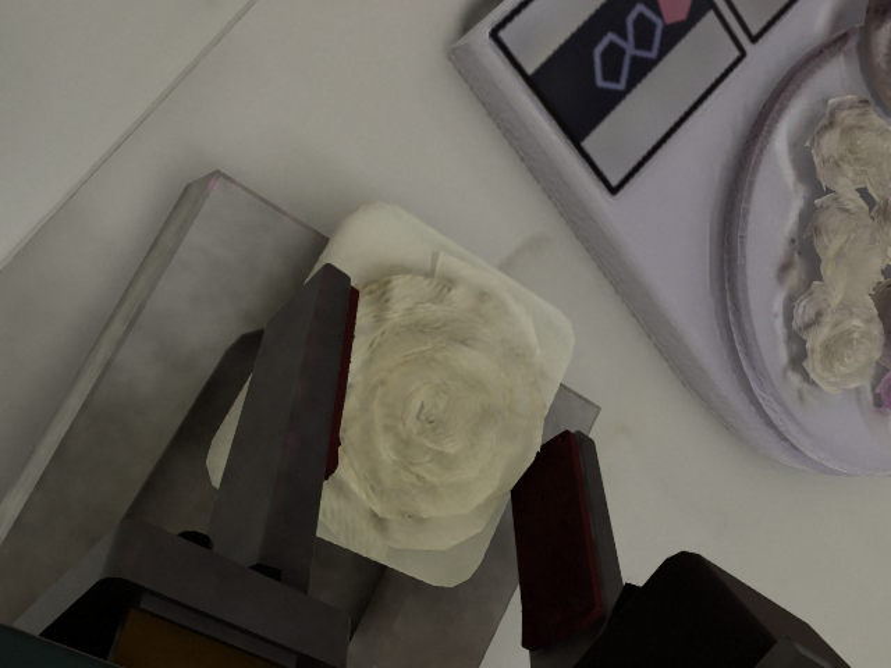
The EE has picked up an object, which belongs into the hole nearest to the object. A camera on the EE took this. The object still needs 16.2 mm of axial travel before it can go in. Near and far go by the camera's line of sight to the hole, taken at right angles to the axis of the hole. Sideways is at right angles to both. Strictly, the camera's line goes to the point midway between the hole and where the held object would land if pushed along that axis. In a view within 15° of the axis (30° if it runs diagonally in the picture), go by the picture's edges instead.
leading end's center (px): x=406, y=393
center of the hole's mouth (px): x=297, y=517
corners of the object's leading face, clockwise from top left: x=350, y=173, x=577, y=326, x=457, y=596, x=188, y=479
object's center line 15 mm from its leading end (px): x=442, y=401
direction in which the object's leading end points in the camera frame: [-0.48, -0.03, 0.88]
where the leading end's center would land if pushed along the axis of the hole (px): x=376, y=383
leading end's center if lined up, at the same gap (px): x=321, y=539
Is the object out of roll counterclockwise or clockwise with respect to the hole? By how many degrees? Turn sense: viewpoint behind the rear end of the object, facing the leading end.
0°
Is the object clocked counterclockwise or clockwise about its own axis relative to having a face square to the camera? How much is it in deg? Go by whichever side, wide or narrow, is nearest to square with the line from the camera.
15° clockwise
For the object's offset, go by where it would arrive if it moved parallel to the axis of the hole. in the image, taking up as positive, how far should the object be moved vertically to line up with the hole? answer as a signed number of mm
-32.6 mm
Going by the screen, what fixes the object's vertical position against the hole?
Bring it lower
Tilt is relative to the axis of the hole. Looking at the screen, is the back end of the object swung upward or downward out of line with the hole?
upward
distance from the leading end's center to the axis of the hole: 32.6 mm
